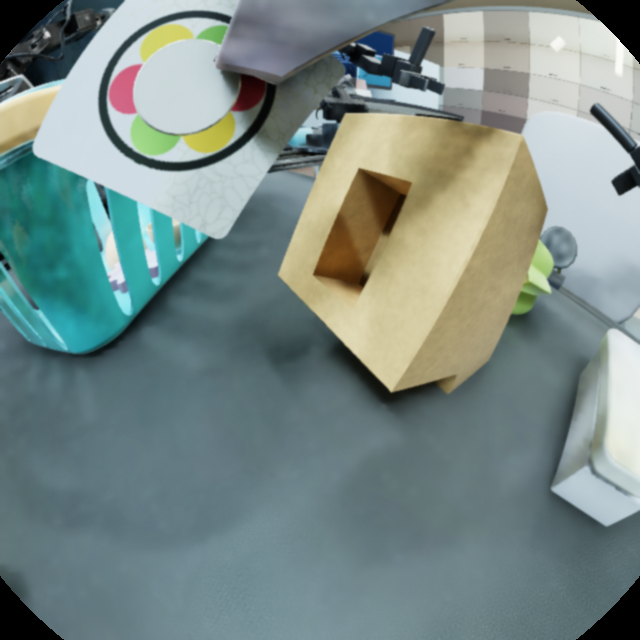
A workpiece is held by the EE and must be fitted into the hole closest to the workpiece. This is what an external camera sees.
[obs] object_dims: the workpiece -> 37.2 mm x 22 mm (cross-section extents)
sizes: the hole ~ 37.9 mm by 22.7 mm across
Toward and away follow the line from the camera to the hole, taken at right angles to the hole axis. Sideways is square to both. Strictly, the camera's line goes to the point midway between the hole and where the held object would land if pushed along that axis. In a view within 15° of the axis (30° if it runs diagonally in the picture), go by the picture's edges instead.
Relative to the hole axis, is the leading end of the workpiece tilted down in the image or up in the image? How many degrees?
14 degrees down

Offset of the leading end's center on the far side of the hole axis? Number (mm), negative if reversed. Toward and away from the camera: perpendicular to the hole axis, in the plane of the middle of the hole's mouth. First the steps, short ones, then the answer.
Leading end at [268, 148], hole at [356, 233]
Gap along the axis ≈ 35.9 mm
Pushed straight in, it lands at [385, 203]
Its miss has a component of 14.0 px closer to the camera
Scale that way ≈ 2.57 px/mm
Offset = 14.0 / 2.57 = 5.4 mm
Answer: -5.4

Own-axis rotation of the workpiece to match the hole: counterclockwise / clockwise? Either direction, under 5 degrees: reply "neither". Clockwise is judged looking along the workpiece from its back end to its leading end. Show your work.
Across its leading end, its midline runs from [216, 227] to [322, 80]
Matched to the hole, that would run from [216, 227] to [322, 81]
So it's rolled about 1° clockwise
Answer: neither

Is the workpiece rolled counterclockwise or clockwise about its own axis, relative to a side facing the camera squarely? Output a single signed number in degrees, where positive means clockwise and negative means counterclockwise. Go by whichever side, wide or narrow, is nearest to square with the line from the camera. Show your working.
Across its leading end, its midline runs from [216, 227] to [322, 80]
Square to the camera, that would run from [216, 223] to [328, 78]
So it's rolled about 9° counterclockwise
Answer: -9

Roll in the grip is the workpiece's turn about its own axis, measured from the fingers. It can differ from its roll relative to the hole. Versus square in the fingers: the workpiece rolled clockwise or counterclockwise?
Counterclockwise
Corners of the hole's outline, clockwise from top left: [358, 167], [413, 182], [353, 310], [311, 274]
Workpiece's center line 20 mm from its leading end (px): [181, 95]
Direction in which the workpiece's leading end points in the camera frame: [0.71, 0.32, 0.63]
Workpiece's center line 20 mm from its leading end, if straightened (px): [168, 116]
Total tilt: 16 degrees
